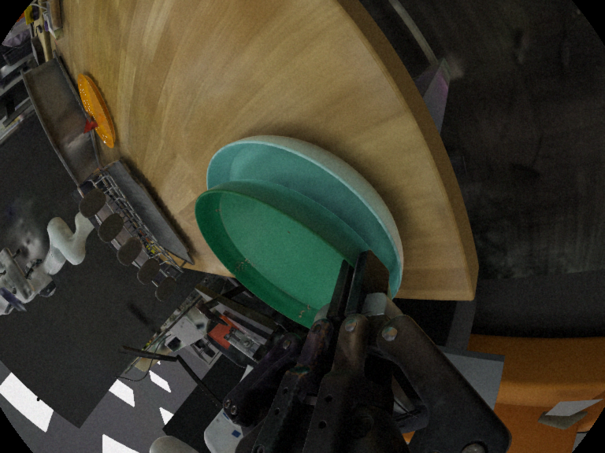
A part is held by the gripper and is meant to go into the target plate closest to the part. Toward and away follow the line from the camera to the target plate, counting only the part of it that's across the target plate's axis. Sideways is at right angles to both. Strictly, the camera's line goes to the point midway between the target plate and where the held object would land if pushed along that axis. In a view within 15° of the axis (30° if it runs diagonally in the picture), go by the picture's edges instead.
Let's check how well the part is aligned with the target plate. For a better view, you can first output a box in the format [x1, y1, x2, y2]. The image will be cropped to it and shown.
[170, 80, 520, 430]
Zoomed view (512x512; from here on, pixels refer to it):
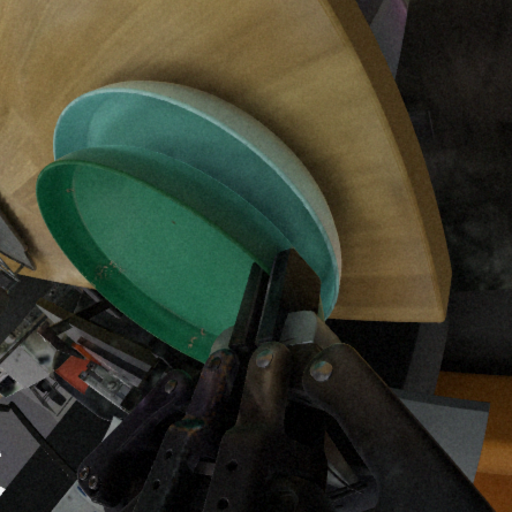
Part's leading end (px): (182, 264)
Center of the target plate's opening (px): (173, 241)
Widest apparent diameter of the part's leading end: 293 px
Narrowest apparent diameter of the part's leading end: 135 px
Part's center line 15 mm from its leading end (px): (168, 284)
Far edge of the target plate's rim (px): (144, 285)
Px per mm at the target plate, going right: 1.8
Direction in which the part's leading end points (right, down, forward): [0.52, -0.67, 0.53]
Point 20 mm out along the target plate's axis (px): (152, 268)
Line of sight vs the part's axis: 65°
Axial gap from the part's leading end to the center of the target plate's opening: 2.2 mm

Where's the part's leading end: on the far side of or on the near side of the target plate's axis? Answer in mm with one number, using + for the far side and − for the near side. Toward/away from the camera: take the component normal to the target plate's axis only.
12.0

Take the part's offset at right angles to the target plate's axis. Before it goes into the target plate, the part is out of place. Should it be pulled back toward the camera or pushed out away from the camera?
Pulled back

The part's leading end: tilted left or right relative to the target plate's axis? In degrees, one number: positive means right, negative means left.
-1

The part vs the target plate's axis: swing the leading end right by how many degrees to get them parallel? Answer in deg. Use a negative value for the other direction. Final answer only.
1

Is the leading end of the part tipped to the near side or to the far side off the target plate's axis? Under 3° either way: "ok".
ok

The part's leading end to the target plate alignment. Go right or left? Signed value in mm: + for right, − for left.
-12.2

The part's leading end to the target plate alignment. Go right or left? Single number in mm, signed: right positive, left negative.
-12.2
